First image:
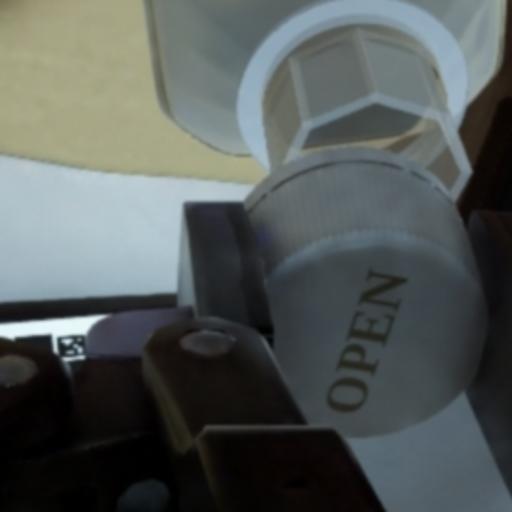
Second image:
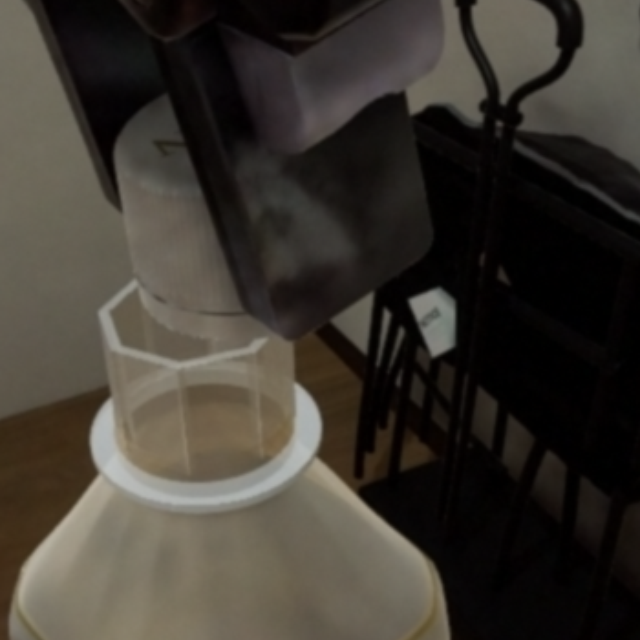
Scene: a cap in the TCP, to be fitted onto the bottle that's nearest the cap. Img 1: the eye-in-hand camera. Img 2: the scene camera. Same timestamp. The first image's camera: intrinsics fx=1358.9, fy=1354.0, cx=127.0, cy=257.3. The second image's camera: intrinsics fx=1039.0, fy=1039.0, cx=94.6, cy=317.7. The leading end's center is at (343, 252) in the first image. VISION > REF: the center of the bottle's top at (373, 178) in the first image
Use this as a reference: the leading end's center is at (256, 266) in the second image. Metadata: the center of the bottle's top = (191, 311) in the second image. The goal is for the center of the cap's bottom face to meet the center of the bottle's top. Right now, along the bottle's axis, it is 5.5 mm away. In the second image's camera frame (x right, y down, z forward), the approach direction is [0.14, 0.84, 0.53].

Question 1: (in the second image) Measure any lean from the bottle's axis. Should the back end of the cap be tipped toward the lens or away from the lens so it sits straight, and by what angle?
Away from the lens, 4°
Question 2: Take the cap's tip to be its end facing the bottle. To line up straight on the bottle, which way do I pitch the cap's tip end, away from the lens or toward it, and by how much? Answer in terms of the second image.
Toward the lens, 4°
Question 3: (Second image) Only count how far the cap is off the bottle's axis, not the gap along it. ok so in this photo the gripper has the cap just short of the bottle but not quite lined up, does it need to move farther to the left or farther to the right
farther to the left
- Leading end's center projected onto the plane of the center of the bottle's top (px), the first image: (337, 228)
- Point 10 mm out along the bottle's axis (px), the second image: (185, 245)
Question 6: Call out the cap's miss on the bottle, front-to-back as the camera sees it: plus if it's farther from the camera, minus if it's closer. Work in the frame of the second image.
+1 mm
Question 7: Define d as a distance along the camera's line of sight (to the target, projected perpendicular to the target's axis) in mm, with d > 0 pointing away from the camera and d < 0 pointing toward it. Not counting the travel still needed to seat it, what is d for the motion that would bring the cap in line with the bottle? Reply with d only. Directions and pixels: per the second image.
-1
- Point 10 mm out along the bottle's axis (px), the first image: (384, 222)
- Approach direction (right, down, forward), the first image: [0.00, -0.60, 0.80]
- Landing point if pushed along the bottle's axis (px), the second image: (258, 302)
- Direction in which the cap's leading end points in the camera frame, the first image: [0.01, -0.50, 0.86]
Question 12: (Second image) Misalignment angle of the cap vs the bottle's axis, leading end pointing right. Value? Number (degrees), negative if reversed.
5
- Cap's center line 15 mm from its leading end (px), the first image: (359, 314)
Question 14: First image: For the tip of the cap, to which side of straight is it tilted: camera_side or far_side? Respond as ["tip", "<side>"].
["tip", "far_side"]
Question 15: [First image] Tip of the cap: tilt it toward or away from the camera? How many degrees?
Toward, 7°
